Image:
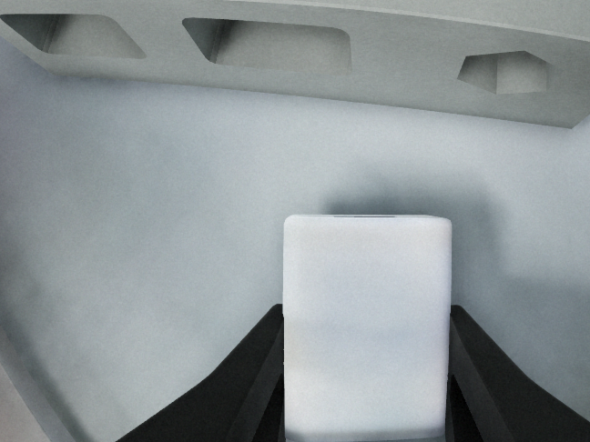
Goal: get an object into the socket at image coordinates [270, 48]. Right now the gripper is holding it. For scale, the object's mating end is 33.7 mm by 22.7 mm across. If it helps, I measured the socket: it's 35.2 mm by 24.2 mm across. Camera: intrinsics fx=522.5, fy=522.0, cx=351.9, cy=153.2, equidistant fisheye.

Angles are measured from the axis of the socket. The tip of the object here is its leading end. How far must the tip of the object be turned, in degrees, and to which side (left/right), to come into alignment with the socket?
8 degrees, right
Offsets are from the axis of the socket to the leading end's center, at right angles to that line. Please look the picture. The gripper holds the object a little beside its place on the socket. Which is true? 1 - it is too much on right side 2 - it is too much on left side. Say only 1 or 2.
1
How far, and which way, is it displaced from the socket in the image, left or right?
25.4 mm right
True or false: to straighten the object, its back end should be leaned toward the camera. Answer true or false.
true
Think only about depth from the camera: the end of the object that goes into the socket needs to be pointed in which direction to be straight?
Away from the camera
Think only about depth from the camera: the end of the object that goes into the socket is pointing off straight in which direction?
Toward the camera
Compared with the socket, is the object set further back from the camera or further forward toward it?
Further back
